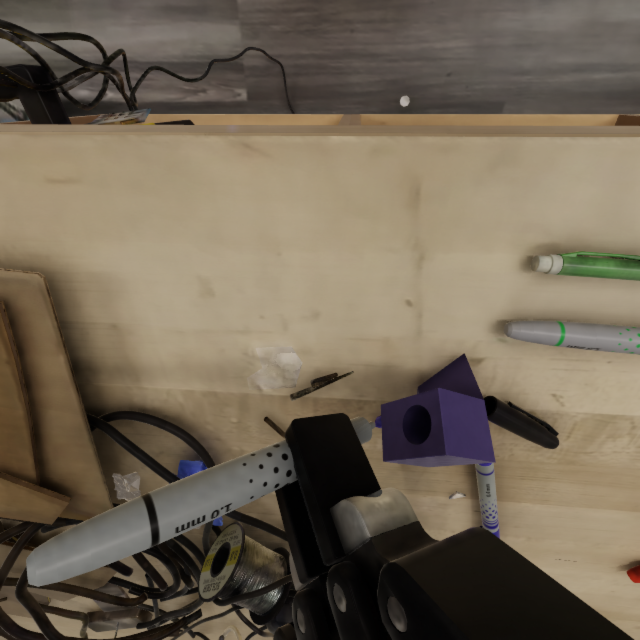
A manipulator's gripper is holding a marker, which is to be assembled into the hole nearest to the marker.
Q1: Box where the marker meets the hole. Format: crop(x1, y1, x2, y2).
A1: crop(340, 370, 460, 490)
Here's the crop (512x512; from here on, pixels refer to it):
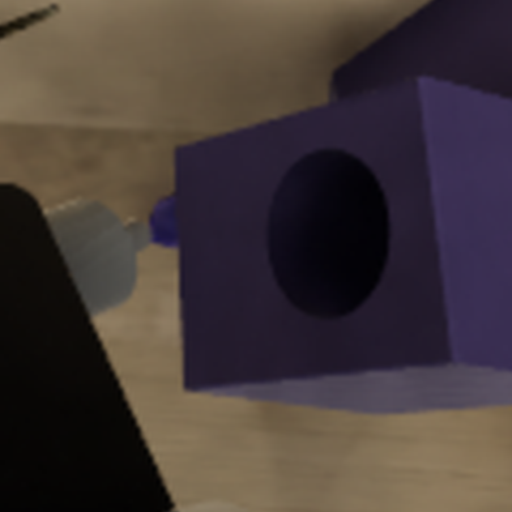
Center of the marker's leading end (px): (146, 231)
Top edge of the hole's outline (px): (335, 148)
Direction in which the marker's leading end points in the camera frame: [0.77, -0.09, 0.64]
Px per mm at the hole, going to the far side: 7.8
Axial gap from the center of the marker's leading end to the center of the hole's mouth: 19.3 mm
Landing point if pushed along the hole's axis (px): (301, 259)
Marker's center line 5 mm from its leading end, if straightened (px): (103, 223)
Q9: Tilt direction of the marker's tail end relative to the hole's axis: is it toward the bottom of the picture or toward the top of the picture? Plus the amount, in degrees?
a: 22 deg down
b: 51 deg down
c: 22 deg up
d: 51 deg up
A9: a
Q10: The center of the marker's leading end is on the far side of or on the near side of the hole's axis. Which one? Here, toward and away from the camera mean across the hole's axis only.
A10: Far side
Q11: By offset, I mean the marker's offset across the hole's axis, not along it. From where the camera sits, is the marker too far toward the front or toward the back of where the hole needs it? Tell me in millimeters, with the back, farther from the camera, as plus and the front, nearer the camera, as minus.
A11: +2.7 mm
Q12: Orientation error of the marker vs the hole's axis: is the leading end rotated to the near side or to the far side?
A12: Far side
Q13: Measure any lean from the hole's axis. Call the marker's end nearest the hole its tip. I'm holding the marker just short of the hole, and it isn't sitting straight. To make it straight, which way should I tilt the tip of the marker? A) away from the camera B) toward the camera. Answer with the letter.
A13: B
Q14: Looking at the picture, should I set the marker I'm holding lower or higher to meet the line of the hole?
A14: higher
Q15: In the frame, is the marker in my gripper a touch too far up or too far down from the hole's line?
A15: down
